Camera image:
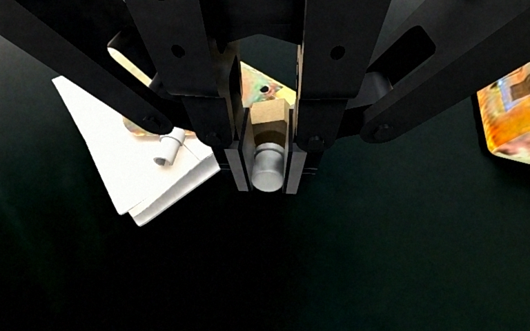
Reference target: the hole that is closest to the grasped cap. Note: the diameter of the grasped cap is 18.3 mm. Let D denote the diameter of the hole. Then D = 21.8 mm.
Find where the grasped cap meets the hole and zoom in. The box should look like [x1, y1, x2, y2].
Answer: [210, 110, 310, 210]
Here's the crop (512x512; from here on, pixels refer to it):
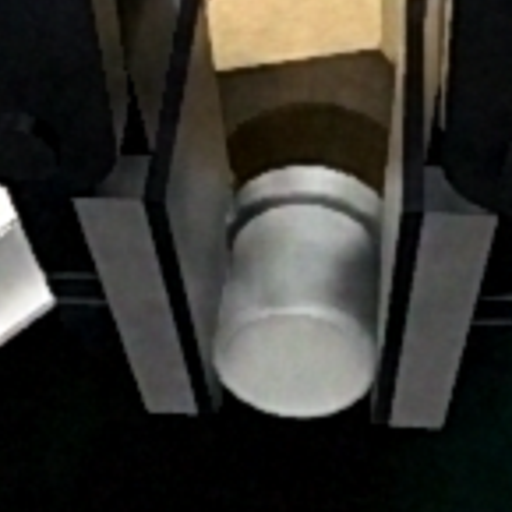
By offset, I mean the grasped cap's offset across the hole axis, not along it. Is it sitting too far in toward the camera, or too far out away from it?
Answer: Too far out away from it
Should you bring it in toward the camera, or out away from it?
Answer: In toward the camera
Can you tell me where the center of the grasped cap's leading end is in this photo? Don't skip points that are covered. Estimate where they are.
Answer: (308, 236)
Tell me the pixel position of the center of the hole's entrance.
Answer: (313, 193)
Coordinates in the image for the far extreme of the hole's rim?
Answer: (305, 273)
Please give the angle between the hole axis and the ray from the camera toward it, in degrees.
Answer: 36
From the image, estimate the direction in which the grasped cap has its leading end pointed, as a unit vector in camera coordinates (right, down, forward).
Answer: [0.09, -0.66, 0.75]
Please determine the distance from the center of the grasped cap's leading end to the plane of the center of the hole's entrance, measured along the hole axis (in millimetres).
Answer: 3
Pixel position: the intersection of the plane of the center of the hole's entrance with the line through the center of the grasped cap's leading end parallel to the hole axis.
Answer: (310, 219)
